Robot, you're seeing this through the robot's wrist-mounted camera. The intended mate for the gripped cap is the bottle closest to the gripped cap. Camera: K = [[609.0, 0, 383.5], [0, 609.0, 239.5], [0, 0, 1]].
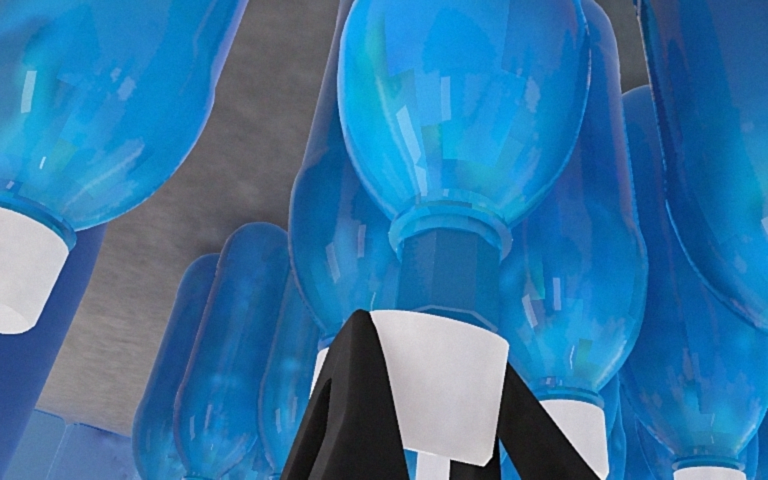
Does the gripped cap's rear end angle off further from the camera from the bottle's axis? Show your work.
If it were straight, the gripped cap would be seen about 65° from end-on
It's seen about 79° from end-on
Its rear end leans 79 - 65 = 14° further from the camera, so its leading end points nearer to the camera
Final answer: yes
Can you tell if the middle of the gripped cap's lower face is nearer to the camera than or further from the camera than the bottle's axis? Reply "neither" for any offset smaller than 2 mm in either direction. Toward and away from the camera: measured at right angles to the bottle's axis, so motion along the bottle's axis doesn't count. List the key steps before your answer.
Leading end at (435, 332), bottle at (443, 330)
Gap along the axis ≈ 6.7 mm
Pushed straight on, it lands at (437, 303)
Its miss has a component of 25.9 px nearer to the camera
Scale that way ≈ 1.97 px/mm
Offset = 25.9 / 1.97 = 13.1 mm
Final answer: nearer
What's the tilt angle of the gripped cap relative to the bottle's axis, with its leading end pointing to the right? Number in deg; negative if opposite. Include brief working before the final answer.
Leading end at (435, 332)
20 mm back along its center line: (416, 428)
If it were straight, that would be at (428, 426)
The difference has a component of 11.8 px to the left
At about 5.1 px/mm, that's 11.8 / 5.1 = 2.3 mm
Its rear end leans asin(2.3 / 20) = 7° that way, so its leading end points to the right
Final answer: 7
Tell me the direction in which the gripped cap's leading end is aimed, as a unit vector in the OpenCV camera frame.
[0.22, -0.92, 0.32]
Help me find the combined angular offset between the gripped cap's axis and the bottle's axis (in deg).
15
